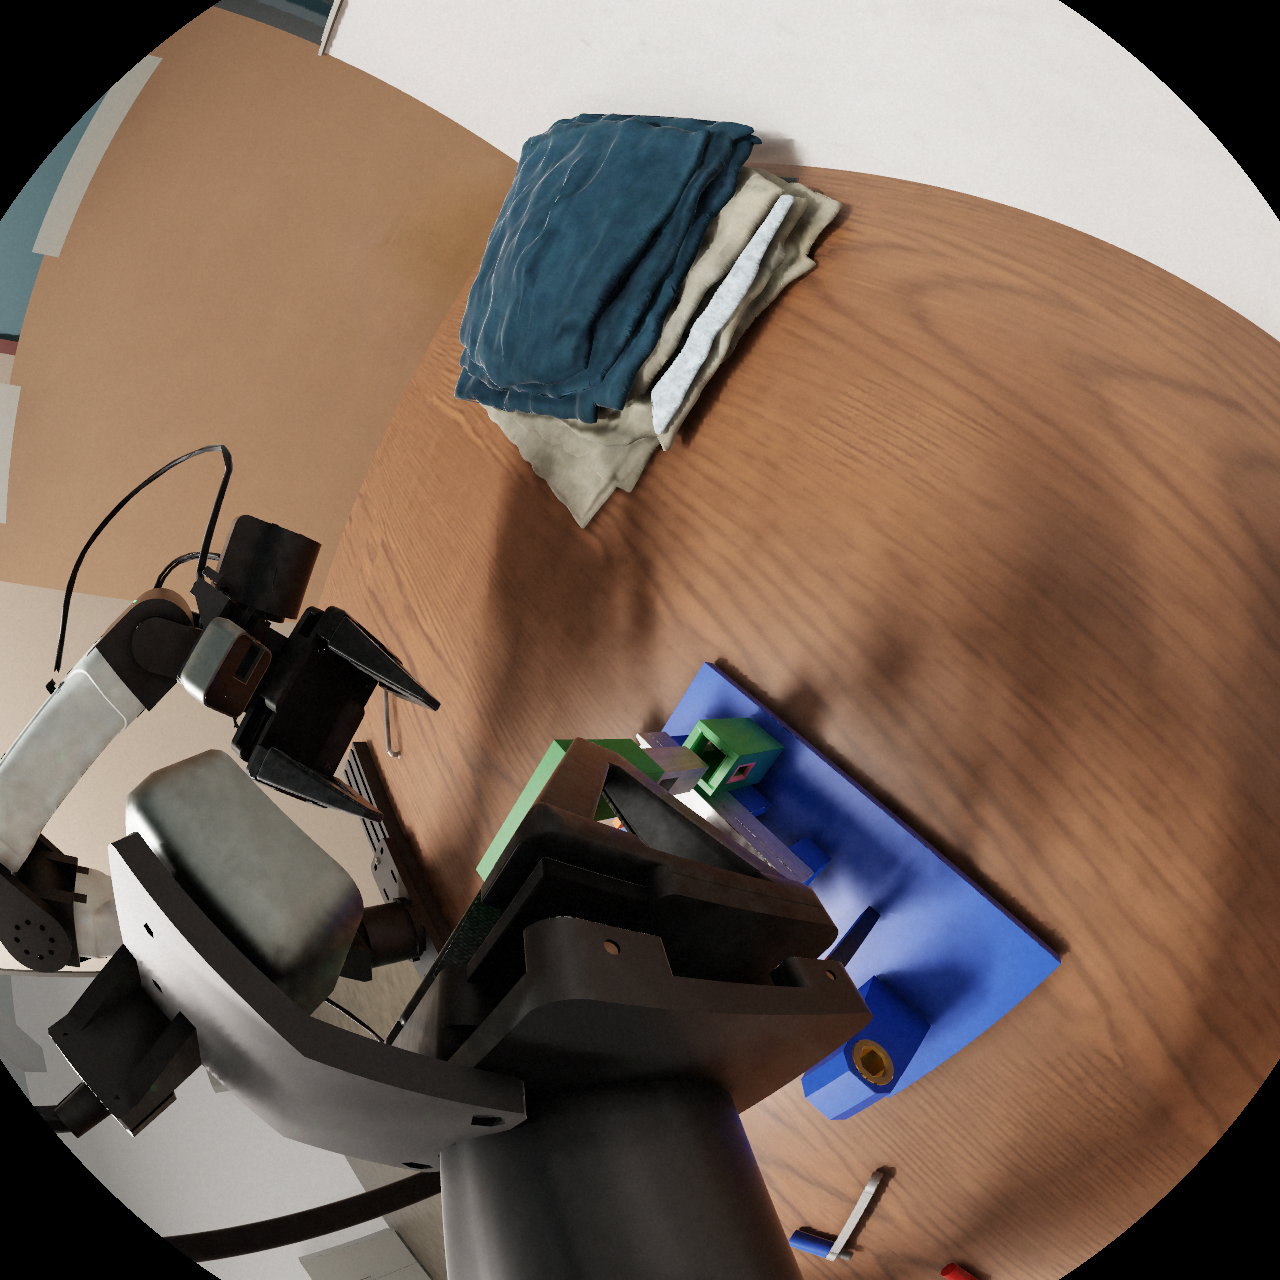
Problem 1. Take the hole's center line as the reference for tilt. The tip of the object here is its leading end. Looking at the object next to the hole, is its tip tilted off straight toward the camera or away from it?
Its tip is tilted off away from the camera.
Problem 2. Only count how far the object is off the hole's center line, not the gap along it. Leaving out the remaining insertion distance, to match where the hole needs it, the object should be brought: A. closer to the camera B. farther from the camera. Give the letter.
B
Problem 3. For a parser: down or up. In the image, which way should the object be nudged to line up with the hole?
up
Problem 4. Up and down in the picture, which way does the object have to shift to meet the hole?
Up
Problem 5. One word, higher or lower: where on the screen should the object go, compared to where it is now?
higher
